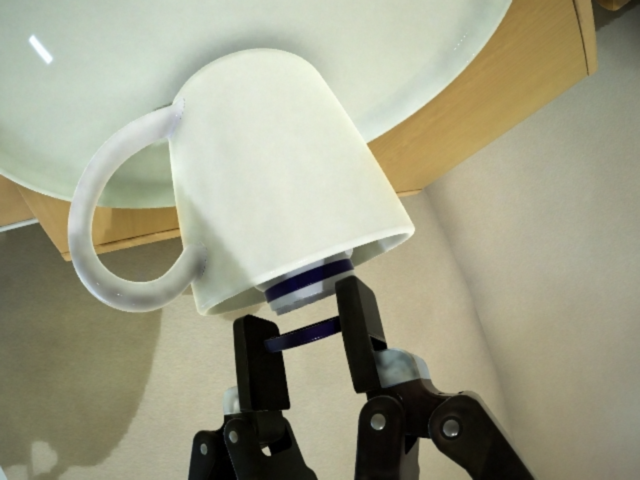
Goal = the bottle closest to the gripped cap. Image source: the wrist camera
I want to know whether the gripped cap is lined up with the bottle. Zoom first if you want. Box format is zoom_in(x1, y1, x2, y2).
zoom_in(180, 240, 360, 420)
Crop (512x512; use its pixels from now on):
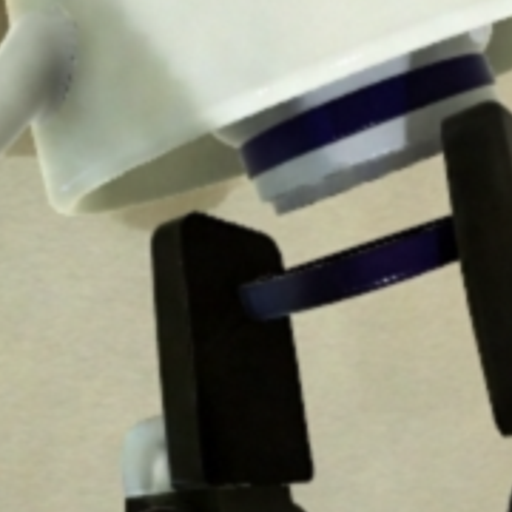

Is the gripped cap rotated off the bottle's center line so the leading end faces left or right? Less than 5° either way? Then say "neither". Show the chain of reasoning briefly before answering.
Leading end at (378, 241)
10 mm back along its center line: (402, 311)
If it were straight, that would be at (406, 309)
The difference has a component of 4.0 px left
At about 7.48 px/mm, that's 4.0 / 7.48 = 0.5 mm
Its rear end leans asin(0.5 / 10) = 3° that way, so its leading end points right
So: neither

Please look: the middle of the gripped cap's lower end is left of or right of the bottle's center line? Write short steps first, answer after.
Leading end at (378, 241), bottle at (389, 174)
Gap along the axis ≈ 7.9 mm
Pushed straight on, it lands at (356, 187)
Its miss has a component of 35.7 px left
Scale that way ≈ 7.15 px/mm
Offset = 35.7 / 7.15 = 5.0 mm
So: Left

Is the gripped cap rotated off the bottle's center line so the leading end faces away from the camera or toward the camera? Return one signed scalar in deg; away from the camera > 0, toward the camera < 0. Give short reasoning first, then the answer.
If it were straight, the gripped cap would be seen about 94° from end-on
It's seen about 92° from end-on
Its rear end leans 94 - 92 = 2° toward the camera, so its leading end points away from the camera
So: +2
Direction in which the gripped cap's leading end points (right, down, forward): [-0.32, -0.92, 0.23]
